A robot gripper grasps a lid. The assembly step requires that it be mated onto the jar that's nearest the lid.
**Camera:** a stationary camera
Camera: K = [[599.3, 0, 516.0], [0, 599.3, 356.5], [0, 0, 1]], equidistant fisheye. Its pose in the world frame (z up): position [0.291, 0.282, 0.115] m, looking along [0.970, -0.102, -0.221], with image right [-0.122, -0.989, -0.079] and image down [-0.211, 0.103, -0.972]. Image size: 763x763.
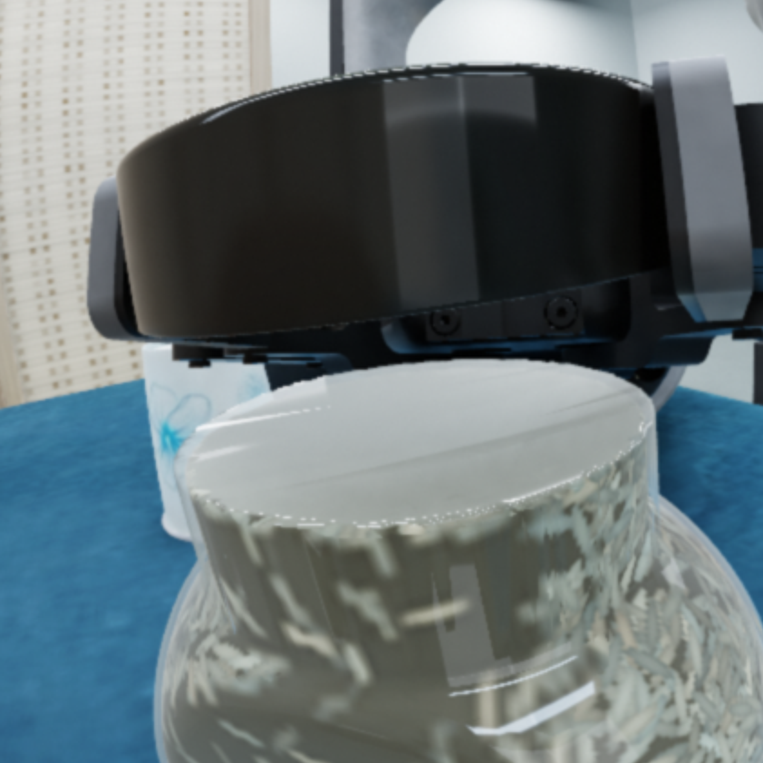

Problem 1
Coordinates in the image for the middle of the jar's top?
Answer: [409, 410]

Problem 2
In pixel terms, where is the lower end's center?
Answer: [408, 277]

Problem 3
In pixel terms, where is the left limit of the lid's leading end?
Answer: [160, 317]

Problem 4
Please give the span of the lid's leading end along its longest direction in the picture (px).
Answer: 548

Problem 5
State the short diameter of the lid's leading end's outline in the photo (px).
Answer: 55

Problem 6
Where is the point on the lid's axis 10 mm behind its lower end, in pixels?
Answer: [398, 195]

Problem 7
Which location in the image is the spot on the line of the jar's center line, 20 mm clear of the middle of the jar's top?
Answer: [390, 242]

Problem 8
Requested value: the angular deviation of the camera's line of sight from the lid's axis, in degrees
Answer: 85

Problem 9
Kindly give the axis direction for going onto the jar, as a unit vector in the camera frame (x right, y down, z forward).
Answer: [0.08, 0.97, 0.22]

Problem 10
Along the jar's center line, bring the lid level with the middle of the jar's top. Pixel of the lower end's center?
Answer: [422, 400]

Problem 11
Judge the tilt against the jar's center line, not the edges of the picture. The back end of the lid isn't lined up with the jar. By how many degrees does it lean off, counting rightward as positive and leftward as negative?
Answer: -2°

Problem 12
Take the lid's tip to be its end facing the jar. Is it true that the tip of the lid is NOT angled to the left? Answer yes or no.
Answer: yes

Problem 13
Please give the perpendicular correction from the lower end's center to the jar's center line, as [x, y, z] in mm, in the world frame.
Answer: [-3.9, 1.5, 0.0]

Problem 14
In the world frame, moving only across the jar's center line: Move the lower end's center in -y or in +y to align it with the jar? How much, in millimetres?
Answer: 2 mm +y

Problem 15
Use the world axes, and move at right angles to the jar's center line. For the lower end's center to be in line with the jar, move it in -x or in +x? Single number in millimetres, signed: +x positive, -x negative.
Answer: -4

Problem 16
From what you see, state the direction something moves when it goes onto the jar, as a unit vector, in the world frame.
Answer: [0.00, 0.00, -1.00]

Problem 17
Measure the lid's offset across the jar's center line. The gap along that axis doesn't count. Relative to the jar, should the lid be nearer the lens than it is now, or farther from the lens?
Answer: Nearer

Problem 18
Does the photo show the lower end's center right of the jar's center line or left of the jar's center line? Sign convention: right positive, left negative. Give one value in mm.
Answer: 2

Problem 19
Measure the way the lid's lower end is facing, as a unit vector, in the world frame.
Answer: [0.01, -0.03, -1.00]
